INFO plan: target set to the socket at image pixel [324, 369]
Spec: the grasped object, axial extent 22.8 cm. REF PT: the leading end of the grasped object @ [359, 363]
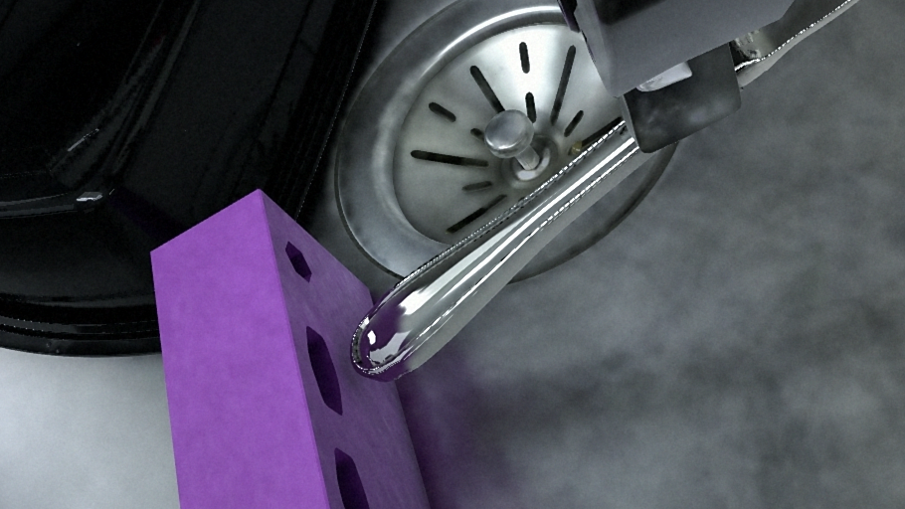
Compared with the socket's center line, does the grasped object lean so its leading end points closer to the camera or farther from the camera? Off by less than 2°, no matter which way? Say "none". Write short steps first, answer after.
If it were straight, the grasped object would be seen about 71° from end-on
It's seen about 56° from end-on
Its tail end leans 71 - 56 = 15° closer to the camera, so its leading end points farther from the camera
=> Farther

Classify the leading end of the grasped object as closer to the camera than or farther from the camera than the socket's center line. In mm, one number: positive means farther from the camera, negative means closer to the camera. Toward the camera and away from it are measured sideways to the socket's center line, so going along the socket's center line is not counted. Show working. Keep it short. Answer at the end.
Leading end at [359, 363], socket at [324, 369]
Gap along the axis ≈ 3.0 mm
Pushed straight in, it lands at [348, 369]
Its miss has a component of 21.3 px farther from the camera
Scale that way ≈ 1.47 px/mm
Offset = 21.3 / 1.47 = 14.5 mm
=> 14.5
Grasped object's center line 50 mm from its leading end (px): [507, 243]
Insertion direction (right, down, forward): [-0.87, 0.48, 0.15]
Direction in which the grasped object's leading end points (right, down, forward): [-0.71, 0.57, 0.41]
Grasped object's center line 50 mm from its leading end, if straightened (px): [540, 264]
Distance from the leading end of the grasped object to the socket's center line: 14.7 mm
